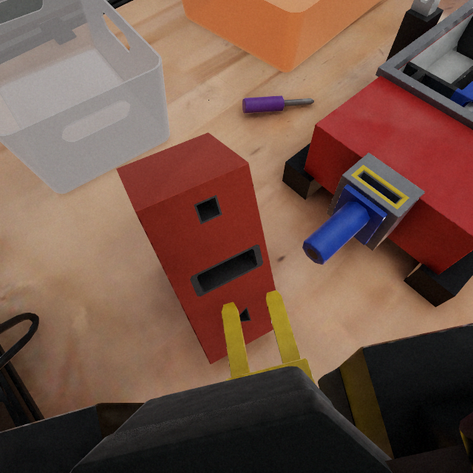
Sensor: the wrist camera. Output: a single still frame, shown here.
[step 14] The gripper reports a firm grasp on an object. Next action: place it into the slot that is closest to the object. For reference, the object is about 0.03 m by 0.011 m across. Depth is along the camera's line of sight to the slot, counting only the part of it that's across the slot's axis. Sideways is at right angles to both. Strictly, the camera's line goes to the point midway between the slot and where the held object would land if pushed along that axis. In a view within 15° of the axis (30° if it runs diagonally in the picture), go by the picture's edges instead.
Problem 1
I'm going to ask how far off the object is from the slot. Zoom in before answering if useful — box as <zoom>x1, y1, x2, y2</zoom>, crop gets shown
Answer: <zoom>140, 190, 330, 380</zoom>
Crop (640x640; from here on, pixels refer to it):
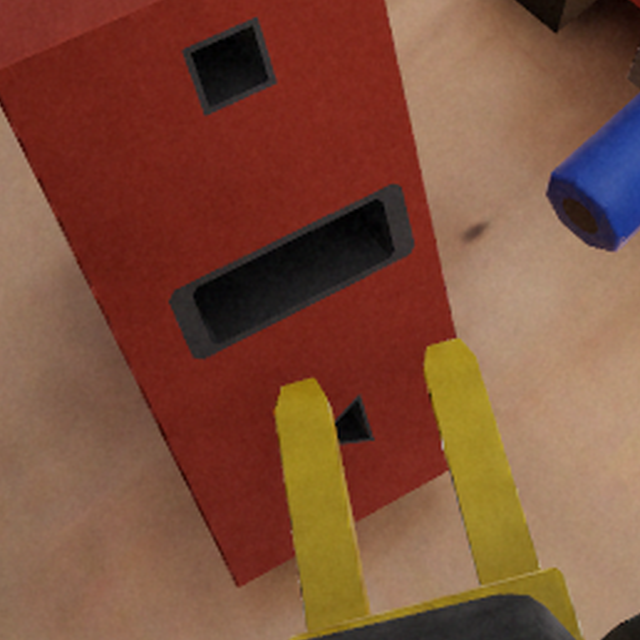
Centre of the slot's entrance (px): (297, 271)
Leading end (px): (370, 364)
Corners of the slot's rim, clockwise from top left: (190, 290), (381, 196), (396, 255), (213, 347)
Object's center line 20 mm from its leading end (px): (403, 507)
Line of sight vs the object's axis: 56°
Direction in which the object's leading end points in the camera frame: [-0.16, -0.70, 0.70]
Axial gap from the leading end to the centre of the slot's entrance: 27.3 mm
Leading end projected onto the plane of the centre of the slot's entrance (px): (286, 244)
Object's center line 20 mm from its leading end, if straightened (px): (449, 475)

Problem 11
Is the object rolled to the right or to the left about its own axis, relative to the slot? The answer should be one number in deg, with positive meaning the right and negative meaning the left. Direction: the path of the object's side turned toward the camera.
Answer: -3

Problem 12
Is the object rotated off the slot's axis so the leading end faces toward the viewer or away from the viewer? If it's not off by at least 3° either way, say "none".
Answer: Toward

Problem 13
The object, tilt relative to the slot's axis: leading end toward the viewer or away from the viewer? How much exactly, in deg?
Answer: 4° toward

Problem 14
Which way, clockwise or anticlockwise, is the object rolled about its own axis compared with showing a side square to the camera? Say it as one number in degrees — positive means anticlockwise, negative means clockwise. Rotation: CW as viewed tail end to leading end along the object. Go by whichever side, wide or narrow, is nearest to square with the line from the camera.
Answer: 4

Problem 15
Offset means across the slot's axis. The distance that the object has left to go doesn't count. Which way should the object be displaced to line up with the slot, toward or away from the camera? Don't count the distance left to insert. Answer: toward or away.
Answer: away

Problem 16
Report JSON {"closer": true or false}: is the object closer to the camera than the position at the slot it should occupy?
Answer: {"closer": true}

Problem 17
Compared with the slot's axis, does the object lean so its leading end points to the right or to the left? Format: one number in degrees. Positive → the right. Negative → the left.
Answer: 19

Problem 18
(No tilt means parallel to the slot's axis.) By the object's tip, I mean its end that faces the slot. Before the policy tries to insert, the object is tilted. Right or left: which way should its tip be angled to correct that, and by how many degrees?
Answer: Left, 19 degrees
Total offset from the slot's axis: 5.9 mm
